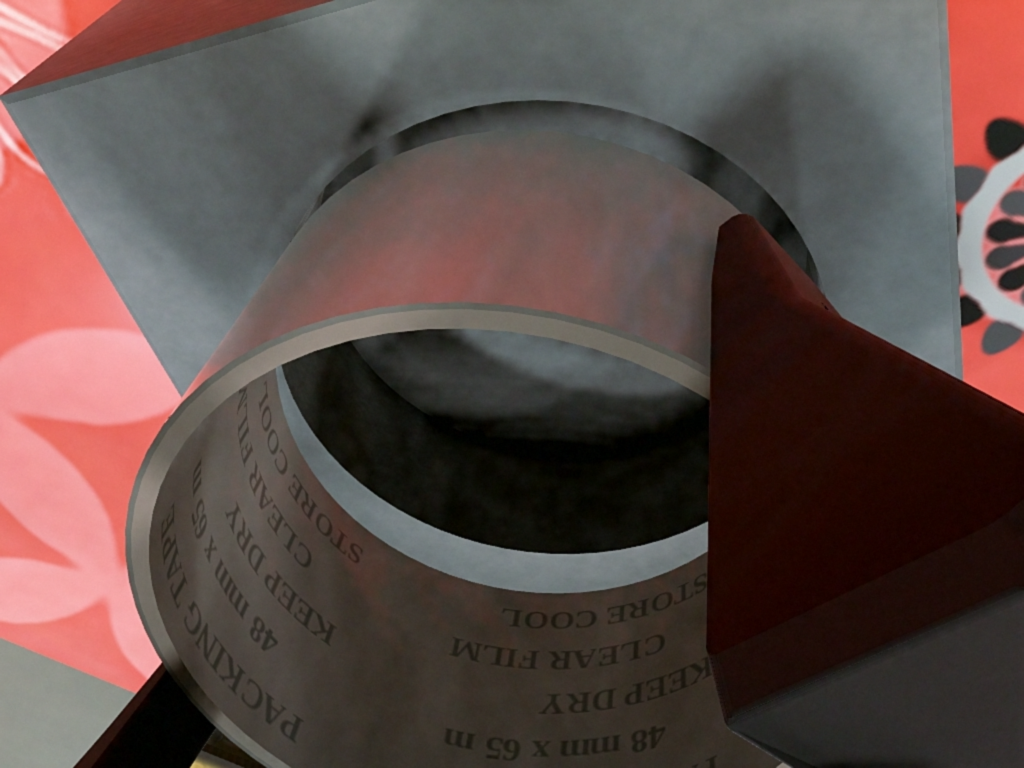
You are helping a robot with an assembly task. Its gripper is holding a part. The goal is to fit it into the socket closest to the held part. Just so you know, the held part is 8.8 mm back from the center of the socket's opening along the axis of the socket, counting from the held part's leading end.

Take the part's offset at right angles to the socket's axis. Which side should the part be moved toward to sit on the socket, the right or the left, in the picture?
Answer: right
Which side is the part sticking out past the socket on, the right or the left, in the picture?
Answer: left
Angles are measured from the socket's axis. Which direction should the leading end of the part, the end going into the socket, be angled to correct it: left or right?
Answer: left
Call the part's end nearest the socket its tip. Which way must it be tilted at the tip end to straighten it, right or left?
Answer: left
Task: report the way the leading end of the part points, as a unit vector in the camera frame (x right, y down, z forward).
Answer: [0.12, -0.55, 0.83]
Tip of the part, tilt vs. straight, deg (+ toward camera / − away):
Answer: -4.3°
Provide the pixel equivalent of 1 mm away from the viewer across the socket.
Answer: 5.2
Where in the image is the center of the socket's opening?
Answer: (545, 364)
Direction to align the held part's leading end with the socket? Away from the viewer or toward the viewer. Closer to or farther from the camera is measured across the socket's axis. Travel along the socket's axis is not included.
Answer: toward
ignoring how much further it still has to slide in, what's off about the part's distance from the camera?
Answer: it's too far
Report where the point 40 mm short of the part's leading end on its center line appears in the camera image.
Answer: (495, 598)
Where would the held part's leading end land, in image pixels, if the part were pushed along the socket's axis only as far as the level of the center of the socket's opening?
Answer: (536, 367)
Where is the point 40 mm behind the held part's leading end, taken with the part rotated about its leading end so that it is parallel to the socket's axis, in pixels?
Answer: (502, 616)
